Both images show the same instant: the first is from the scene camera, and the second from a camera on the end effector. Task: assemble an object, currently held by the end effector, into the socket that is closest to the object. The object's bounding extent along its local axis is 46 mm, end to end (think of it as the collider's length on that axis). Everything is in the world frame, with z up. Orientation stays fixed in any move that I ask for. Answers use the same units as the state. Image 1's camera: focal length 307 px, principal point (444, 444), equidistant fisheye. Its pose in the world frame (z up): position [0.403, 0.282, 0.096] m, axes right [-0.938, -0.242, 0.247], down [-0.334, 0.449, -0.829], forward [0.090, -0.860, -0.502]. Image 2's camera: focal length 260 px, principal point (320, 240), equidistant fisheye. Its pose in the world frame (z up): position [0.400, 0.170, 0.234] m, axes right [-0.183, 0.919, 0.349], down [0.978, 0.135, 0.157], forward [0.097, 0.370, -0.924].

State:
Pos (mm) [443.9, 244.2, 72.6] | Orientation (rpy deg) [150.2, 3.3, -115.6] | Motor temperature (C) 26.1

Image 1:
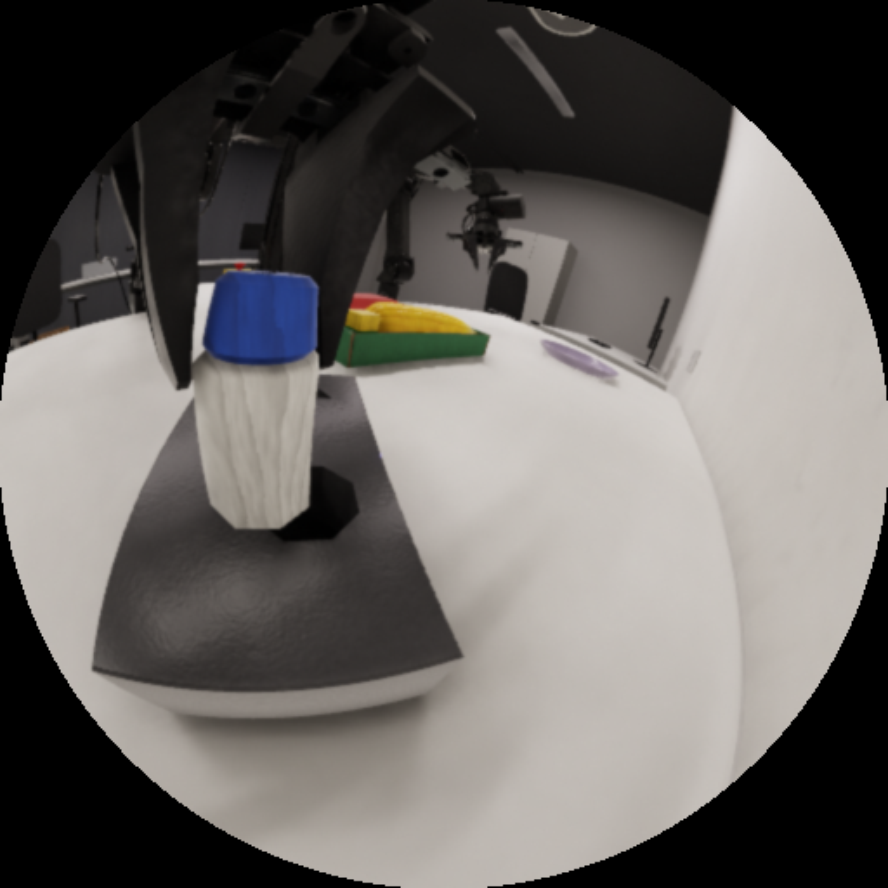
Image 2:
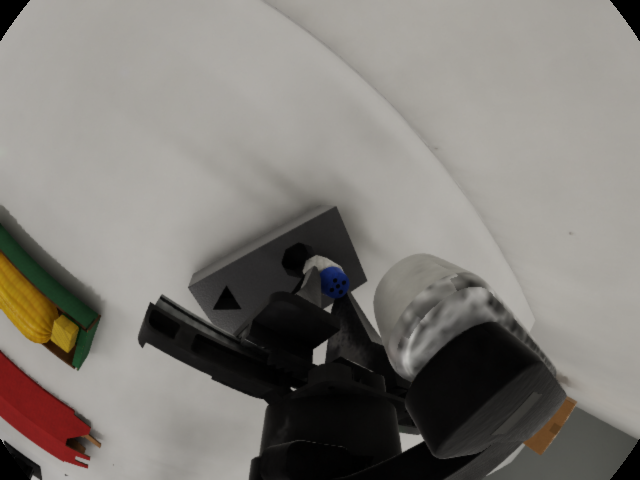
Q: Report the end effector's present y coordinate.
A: 244.2 mm
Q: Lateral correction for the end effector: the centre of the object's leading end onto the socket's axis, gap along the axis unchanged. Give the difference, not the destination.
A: [-3.6, -12.5, 0.0]
